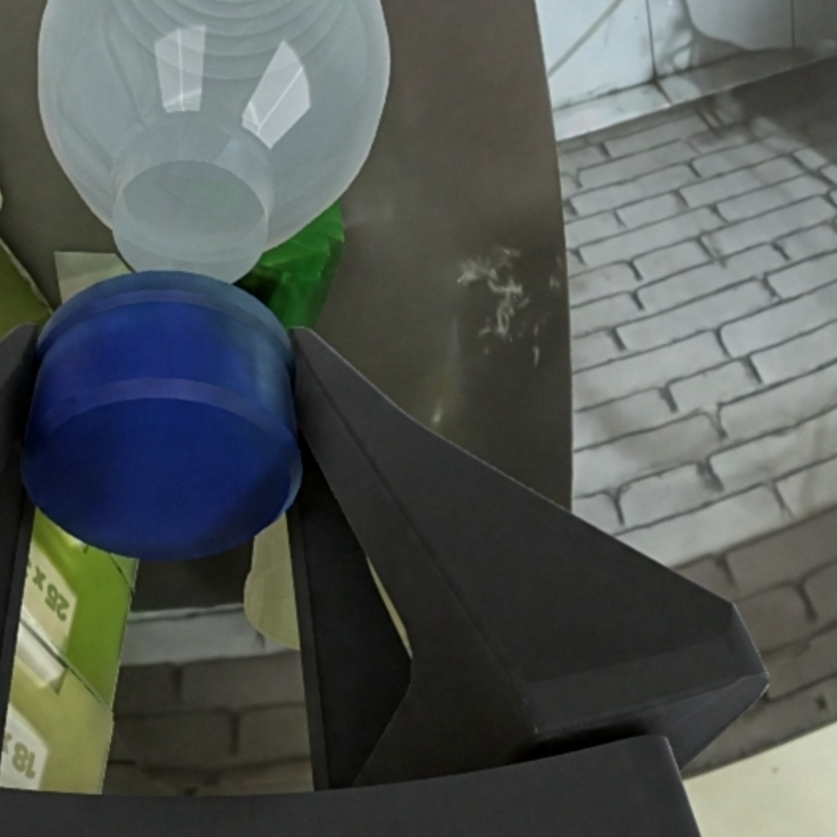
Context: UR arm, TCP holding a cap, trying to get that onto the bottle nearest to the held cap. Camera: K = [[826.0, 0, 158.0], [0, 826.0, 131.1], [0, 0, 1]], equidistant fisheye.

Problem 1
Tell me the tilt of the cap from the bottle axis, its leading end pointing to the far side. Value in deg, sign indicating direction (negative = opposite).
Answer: 1
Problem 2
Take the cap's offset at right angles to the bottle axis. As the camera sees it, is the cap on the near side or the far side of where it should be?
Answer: the far side
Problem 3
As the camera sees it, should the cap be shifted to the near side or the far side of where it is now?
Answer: the near side
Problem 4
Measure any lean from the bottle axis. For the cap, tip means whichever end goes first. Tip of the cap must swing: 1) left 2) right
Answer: 2
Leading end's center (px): [164, 376]
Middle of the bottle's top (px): [189, 229]
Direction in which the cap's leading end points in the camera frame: [0.03, -0.43, 0.90]
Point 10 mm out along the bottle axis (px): [184, 264]
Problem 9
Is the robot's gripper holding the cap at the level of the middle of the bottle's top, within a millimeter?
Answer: No
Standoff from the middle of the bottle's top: 32.8 mm
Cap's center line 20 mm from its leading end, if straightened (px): [145, 489]
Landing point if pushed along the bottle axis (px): [184, 242]
